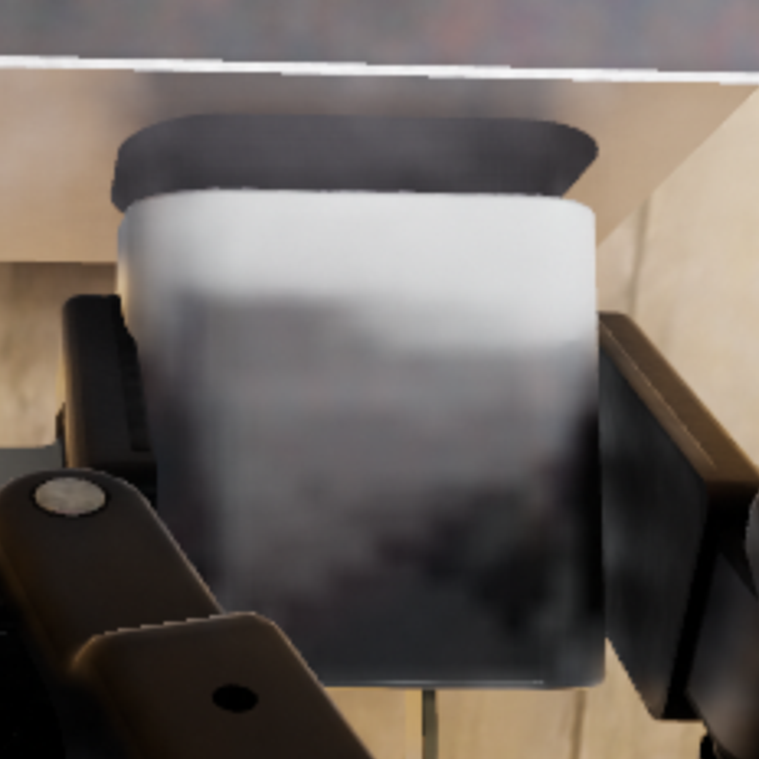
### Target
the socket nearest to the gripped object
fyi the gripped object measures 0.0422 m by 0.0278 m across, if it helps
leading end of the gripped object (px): (346, 220)

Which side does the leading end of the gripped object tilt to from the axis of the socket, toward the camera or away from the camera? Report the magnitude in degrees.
toward, 9.4°

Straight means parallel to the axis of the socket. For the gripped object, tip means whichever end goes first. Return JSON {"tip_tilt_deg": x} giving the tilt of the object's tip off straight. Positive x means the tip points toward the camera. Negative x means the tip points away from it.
{"tip_tilt_deg": 9.4}
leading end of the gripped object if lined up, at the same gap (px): (347, 221)
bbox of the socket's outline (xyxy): [112, 112, 598, 234]
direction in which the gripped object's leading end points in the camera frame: [0.01, -0.99, 0.12]
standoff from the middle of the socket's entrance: 4.3 mm

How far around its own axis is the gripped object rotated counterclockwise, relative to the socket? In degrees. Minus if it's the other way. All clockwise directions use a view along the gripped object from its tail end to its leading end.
-0.6
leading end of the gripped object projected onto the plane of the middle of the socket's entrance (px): (344, 177)
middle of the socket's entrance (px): (345, 179)
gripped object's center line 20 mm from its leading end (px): (348, 434)
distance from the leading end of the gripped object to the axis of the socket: 0.4 mm
